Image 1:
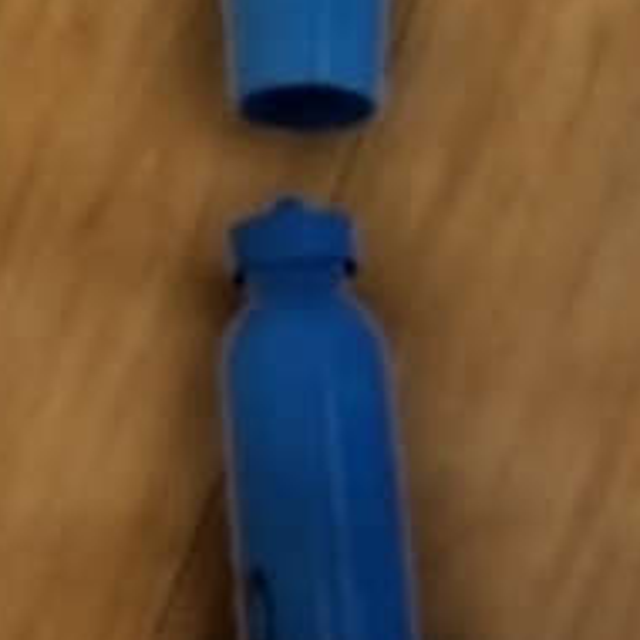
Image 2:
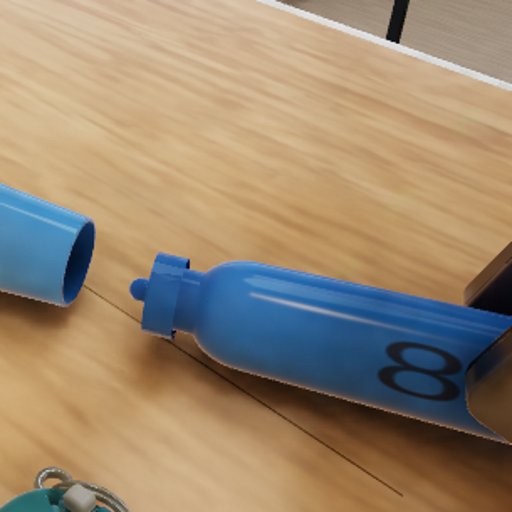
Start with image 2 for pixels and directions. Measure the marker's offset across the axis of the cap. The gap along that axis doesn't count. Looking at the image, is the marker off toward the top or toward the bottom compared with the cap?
It's off toward the bottom of the image.
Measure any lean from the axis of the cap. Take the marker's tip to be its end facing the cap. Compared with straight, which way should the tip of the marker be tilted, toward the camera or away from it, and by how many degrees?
Away from the camera, 4°
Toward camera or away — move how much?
1.7 mm away from the camera.
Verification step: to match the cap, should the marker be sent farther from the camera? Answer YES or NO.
YES
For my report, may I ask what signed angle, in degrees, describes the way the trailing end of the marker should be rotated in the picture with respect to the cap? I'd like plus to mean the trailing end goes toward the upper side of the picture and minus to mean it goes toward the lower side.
-4°
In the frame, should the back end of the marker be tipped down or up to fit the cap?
down
